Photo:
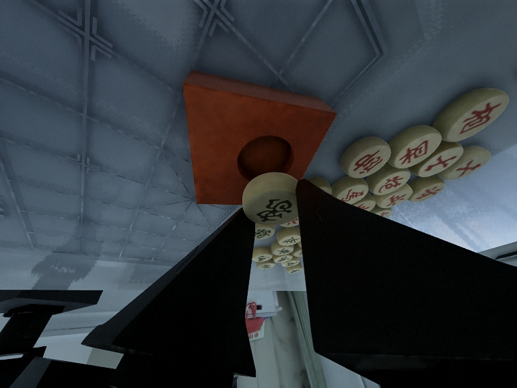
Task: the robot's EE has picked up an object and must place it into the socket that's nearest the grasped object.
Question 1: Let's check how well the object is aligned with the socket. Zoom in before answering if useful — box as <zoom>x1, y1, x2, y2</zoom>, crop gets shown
<zoom>220, 100, 350, 230</zoom>
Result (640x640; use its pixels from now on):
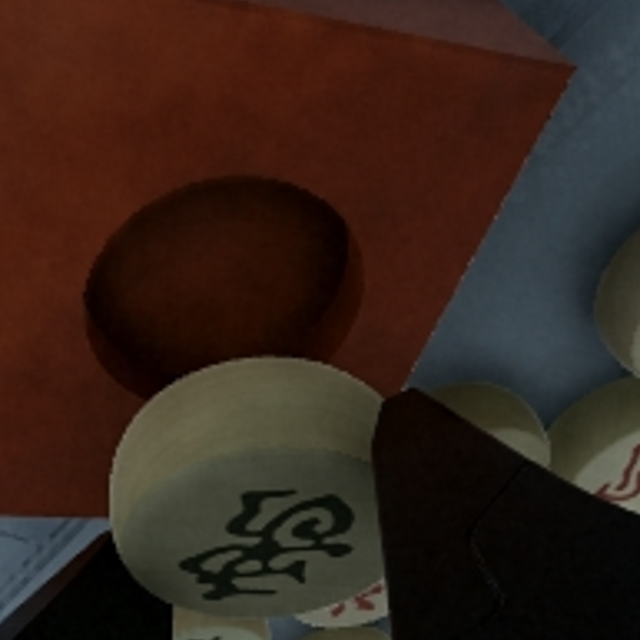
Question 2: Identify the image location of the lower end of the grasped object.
(257, 458)
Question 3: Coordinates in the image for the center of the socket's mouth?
(225, 309)
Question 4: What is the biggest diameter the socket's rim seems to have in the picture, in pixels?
287 px
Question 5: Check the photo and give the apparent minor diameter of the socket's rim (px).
229 px
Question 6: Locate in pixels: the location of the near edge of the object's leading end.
(229, 355)
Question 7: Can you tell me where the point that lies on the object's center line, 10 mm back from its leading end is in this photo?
(265, 522)
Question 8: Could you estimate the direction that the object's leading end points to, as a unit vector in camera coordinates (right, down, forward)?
[-0.03, -0.75, 0.66]
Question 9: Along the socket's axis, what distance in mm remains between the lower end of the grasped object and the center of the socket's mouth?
18.3 mm
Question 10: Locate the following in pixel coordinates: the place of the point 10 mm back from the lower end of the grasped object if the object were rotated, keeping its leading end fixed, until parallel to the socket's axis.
(274, 521)
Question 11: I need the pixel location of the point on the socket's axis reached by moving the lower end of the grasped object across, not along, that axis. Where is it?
(251, 405)
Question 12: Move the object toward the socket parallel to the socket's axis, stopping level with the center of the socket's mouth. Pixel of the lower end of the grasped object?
(232, 363)
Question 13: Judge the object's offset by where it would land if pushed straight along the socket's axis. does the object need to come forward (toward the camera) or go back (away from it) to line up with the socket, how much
forward, 9.5 mm
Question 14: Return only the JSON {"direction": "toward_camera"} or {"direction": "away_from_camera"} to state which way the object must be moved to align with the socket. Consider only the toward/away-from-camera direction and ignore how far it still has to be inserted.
{"direction": "toward_camera"}
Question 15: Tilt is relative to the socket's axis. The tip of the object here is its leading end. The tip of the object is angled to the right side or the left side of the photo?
It is angled to the right side.
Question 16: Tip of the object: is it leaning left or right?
Right.
